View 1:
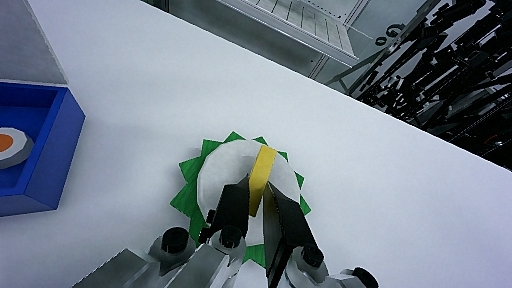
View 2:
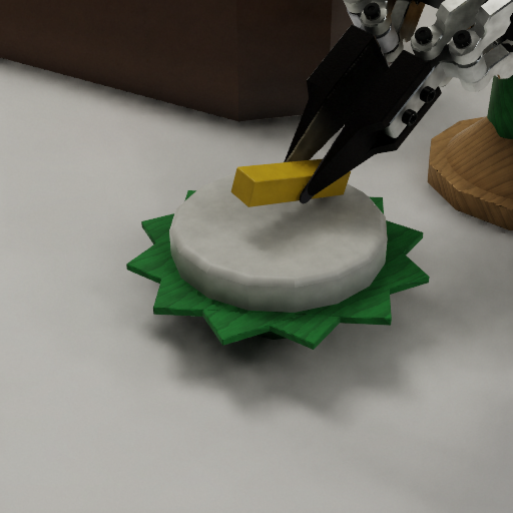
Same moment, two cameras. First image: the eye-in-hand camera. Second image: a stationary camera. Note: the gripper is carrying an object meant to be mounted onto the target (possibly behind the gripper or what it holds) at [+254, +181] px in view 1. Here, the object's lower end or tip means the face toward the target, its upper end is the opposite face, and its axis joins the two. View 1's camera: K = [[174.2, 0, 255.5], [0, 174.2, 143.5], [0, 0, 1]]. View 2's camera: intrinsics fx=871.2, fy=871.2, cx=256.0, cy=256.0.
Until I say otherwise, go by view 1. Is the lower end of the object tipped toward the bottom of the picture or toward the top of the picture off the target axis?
up
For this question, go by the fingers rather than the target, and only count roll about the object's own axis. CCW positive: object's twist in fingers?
-8°
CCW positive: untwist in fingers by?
+8°
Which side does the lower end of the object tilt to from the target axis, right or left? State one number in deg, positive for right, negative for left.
+9
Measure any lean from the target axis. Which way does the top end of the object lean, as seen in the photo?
Left
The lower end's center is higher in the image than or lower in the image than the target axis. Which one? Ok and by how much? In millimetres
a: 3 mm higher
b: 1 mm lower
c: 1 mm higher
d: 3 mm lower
d
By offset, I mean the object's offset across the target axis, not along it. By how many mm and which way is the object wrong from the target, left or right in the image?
2 mm left
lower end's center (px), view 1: (256, 181)
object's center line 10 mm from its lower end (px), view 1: (259, 177)
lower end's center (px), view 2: (288, 194)
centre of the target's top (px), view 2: (278, 216)
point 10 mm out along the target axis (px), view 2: (279, 192)
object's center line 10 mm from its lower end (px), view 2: (296, 168)
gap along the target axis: 8 mm
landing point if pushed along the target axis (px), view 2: (288, 214)
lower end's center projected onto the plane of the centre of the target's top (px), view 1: (252, 185)
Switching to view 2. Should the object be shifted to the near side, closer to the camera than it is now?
Yes
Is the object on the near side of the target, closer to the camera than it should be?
No
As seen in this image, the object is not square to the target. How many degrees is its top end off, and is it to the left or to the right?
14 degrees, to the right
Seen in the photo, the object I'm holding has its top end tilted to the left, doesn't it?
No
